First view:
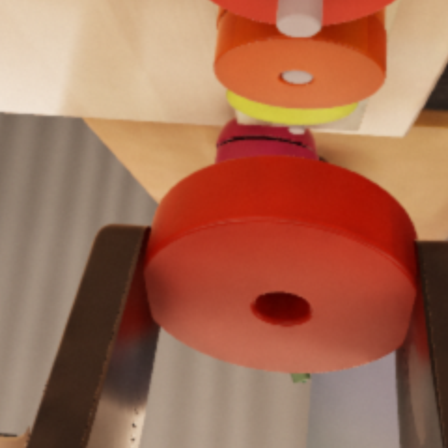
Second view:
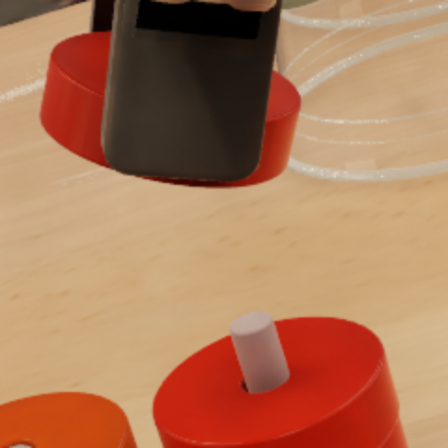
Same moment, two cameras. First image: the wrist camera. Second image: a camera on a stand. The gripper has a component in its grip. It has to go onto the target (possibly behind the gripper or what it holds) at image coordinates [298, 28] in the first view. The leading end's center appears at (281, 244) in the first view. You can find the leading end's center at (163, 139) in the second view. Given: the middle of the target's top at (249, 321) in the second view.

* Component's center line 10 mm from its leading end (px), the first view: (276, 306)
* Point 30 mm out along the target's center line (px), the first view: (284, 224)
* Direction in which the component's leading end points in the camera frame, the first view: [0.13, -0.70, 0.70]
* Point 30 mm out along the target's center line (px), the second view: (194, 144)
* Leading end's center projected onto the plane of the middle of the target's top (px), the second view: (224, 328)
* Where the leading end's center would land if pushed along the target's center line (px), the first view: (296, 40)

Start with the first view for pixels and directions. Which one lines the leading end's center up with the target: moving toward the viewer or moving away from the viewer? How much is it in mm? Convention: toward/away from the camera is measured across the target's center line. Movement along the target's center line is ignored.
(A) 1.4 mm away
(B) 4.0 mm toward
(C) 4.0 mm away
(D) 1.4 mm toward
B

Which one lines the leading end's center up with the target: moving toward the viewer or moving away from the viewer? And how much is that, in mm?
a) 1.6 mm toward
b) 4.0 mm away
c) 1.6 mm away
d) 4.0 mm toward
d

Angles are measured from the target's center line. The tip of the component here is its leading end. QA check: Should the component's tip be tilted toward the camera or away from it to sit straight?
The tip should be tilted 27° toward the camera.

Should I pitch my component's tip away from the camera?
No.
